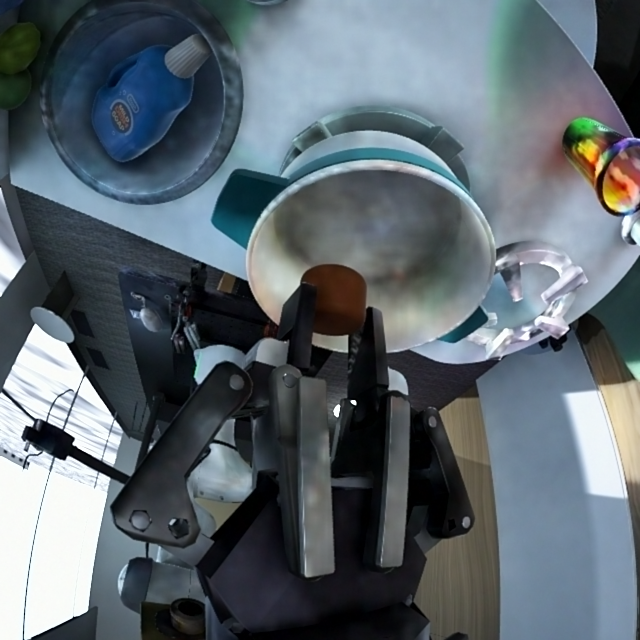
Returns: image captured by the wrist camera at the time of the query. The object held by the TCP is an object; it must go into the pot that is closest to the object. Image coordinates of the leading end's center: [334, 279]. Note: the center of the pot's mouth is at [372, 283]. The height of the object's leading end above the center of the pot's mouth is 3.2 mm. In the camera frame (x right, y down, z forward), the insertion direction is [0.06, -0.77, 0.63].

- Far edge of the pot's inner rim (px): [368, 352]
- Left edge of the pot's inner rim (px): [253, 285]
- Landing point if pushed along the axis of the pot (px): [334, 274]
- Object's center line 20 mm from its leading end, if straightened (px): [332, 311]
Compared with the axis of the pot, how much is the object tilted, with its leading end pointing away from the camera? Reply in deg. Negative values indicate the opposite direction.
-15
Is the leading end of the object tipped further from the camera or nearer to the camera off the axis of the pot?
Nearer
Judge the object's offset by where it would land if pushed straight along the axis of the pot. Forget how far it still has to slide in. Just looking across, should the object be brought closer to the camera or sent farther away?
farther away
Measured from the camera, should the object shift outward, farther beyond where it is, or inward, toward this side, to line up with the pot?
Outward
